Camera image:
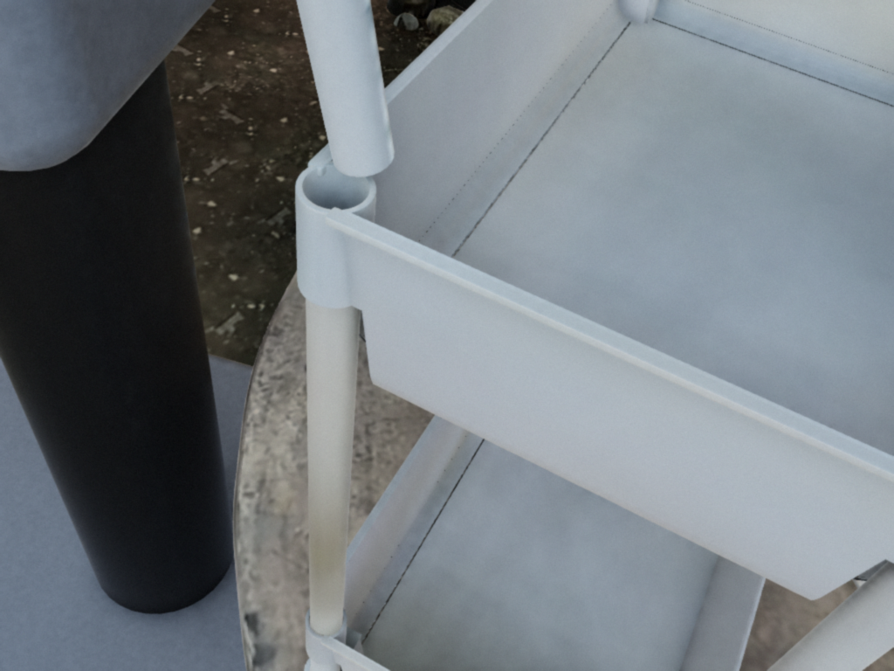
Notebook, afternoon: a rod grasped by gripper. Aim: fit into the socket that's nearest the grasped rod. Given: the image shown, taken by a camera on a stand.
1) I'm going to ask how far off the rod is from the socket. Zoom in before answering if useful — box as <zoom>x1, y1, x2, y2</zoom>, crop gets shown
<zoom>190, 30, 460, 300</zoom>
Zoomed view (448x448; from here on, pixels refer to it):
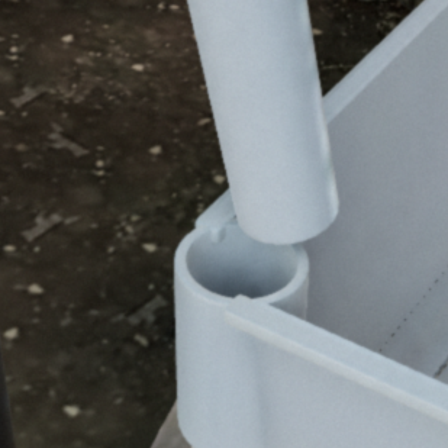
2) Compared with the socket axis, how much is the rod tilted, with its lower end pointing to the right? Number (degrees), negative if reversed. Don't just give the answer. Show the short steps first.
Lower end at (288, 211)
30 mm back along its center line: (251, 19)
If it were straight, that would be at (298, 19)
The difference has a component of 47.1 px to the left
At about 8.18 px/mm, that's 47.1 / 8.18 = 5.8 mm
Its top leans asin(5.8 / 30) = 11° that way, so its lower end points to the right
Final answer: 11
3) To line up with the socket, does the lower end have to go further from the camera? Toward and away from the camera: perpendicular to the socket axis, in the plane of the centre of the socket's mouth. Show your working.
Lower end at (288, 211), socket at (242, 260)
Gap along the axis ≈ 2.8 mm
Pushed straight in, it lands at (287, 227)
Its miss has a component of 35.3 px further from the camera
Scale that way ≈ 4.74 px/mm
Offset = 35.3 / 4.74 = 7.4 mm
Final answer: No
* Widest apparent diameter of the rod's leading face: 103 px
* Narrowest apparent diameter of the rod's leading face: 65 px
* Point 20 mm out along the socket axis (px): (245, 139)
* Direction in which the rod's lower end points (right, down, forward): [0.08, 0.63, 0.77]
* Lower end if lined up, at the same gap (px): (242, 244)
